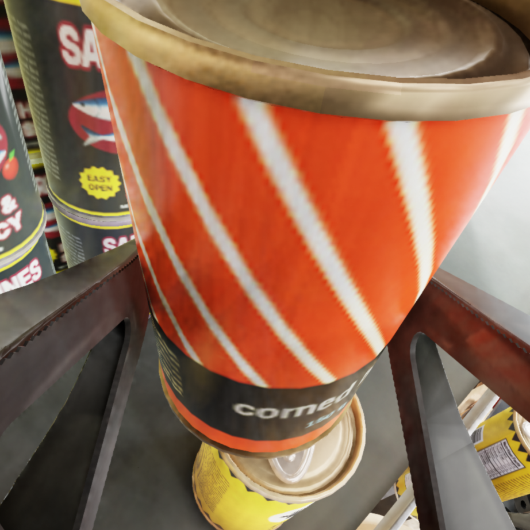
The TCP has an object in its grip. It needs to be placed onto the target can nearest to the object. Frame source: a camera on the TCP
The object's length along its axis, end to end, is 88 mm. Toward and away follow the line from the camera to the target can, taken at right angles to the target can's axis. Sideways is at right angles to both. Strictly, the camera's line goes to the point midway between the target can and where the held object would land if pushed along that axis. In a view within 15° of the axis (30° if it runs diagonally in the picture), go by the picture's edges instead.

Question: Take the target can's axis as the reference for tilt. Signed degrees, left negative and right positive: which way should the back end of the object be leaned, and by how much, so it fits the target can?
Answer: +6°
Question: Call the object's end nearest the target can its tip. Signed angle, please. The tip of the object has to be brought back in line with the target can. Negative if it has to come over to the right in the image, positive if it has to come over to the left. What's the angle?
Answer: 6°
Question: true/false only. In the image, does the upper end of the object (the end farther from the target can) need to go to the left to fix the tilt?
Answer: false
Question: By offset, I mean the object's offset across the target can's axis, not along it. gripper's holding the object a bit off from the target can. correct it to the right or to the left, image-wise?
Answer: to the right
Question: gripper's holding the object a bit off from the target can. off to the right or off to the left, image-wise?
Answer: to the left
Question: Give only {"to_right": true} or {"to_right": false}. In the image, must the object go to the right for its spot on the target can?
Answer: {"to_right": true}
